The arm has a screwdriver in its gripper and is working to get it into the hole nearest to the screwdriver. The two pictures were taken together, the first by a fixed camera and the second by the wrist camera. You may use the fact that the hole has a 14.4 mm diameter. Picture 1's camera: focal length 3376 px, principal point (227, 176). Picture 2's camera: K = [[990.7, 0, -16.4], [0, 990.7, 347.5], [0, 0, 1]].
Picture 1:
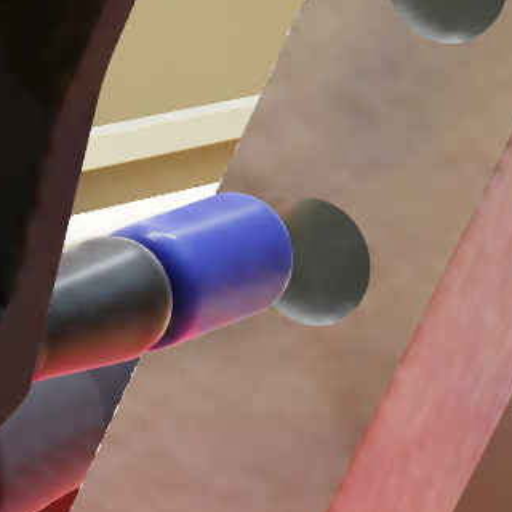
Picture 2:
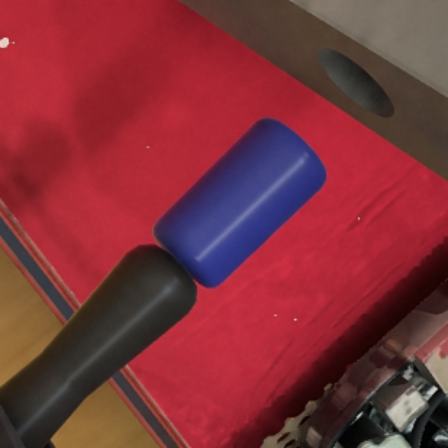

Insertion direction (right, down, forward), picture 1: [0.46, -0.15, 0.87]
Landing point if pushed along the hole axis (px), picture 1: (296, 232)
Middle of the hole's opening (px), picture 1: (311, 262)
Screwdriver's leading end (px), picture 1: (243, 251)
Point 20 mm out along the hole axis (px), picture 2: (256, 184)
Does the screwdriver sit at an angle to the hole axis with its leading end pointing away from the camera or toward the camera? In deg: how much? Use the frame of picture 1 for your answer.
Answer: 1° toward
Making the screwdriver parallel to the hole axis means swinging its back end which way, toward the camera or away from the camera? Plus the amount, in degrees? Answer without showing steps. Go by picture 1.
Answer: 1° toward
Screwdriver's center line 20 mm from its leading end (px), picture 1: (151, 284)
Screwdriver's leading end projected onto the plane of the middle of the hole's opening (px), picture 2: (362, 78)
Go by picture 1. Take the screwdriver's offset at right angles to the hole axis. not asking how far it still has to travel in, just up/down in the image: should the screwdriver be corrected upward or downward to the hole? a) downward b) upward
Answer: a
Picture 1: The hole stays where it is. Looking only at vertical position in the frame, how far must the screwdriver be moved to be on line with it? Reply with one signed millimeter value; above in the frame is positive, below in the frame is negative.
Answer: -4 mm
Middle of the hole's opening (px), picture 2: (355, 83)
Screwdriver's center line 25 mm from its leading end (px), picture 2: (172, 269)
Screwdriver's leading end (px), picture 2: (297, 144)
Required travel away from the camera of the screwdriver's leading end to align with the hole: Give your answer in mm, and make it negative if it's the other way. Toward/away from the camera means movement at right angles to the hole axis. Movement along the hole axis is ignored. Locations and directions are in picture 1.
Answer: -1
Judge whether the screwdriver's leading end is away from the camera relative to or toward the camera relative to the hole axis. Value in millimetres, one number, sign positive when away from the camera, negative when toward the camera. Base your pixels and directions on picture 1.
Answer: 1
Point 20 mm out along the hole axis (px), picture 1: (228, 294)
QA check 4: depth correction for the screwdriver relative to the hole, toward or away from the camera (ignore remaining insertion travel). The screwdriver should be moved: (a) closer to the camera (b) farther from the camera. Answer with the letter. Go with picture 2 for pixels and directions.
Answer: b
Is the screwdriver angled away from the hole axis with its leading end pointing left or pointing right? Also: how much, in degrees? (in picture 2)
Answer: 1° right
